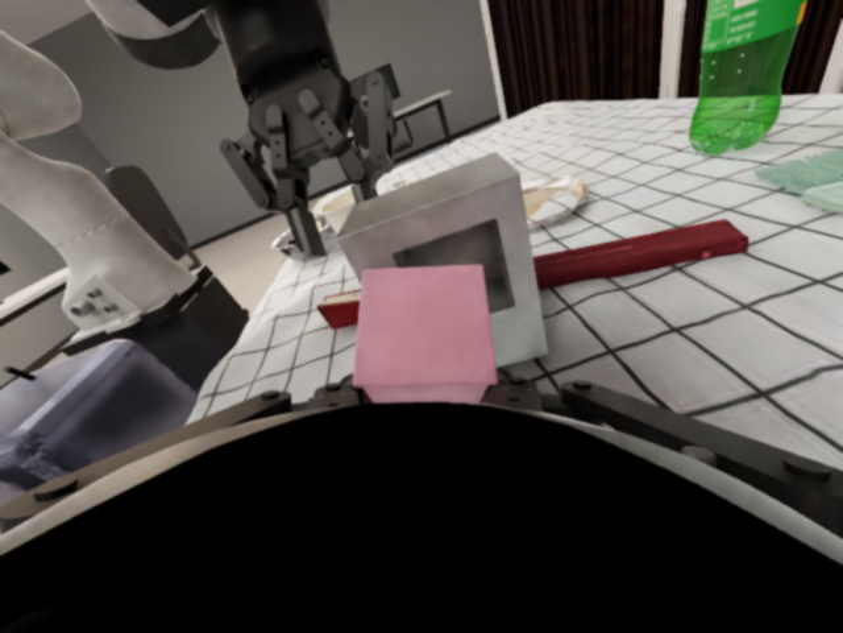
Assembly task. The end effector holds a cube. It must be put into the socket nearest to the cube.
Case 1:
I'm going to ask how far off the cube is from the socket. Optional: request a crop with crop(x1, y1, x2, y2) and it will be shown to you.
crop(250, 120, 610, 480)
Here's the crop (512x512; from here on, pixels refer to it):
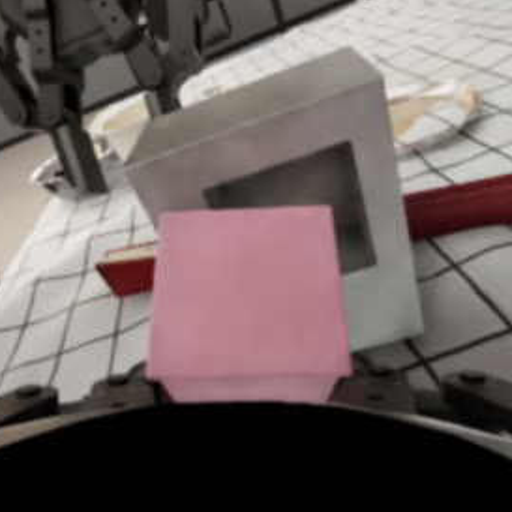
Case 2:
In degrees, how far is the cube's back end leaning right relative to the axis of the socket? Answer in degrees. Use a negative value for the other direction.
-3
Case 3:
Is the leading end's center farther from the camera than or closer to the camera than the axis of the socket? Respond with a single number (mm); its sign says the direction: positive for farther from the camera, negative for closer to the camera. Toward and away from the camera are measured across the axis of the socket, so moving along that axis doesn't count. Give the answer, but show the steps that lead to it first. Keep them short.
Leading end at (247, 251), socket at (294, 229)
Gap along the axis ≈ 15.2 mm
Pushed straight in, it lands at (246, 229)
Its miss has a component of 6.1 px closer to the camera
Scale that way ≈ 2.37 px/mm
Offset = 6.1 / 2.37 = 2.6 mm
Answer: -2.6
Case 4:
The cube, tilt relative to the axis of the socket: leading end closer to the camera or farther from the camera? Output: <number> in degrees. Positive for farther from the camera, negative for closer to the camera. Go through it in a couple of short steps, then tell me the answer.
If it were straight, the cube would be seen about 32° from end-on
It's seen about 58° from end-on
Its back end leans 58 - 32 = 26° farther from the camera, so its leading end points closer to the camera
Answer: -26
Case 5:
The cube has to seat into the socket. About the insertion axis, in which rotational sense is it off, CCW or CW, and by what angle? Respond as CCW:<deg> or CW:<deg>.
CW:17
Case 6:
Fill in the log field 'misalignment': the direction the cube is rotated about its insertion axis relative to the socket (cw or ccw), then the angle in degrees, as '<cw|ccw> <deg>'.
cw 17
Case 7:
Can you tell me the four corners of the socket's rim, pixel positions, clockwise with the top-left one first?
(200, 189), (350, 139), (378, 265), (250, 301)
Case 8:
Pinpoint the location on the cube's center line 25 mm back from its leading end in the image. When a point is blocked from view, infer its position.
(249, 319)
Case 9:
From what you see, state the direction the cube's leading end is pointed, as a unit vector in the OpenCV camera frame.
[-0.02, -0.88, 0.47]
